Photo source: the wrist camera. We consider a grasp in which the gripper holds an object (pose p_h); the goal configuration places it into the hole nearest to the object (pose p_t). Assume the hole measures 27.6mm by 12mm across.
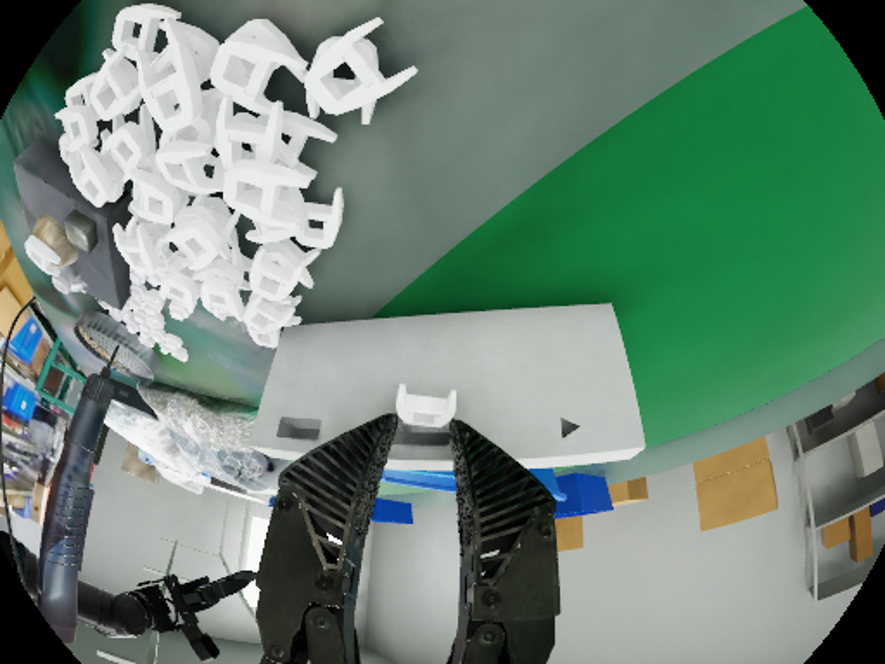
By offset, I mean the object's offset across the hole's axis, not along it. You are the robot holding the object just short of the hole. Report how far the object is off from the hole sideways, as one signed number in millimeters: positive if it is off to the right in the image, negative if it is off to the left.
+3.4 mm
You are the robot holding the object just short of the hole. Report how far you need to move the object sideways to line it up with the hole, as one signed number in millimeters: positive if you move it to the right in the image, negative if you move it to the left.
-3.4 mm
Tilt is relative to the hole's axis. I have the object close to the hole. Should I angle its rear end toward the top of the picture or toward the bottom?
Top
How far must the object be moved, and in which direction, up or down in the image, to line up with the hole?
3.6 mm down
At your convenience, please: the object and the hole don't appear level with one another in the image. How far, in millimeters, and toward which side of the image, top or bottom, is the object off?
Toward the top, 3.6 mm
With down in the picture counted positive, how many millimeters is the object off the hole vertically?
-3.6 mm
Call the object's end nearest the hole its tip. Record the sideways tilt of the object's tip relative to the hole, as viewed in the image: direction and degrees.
Left, 15.7°
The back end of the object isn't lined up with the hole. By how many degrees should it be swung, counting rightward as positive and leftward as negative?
-15.7°
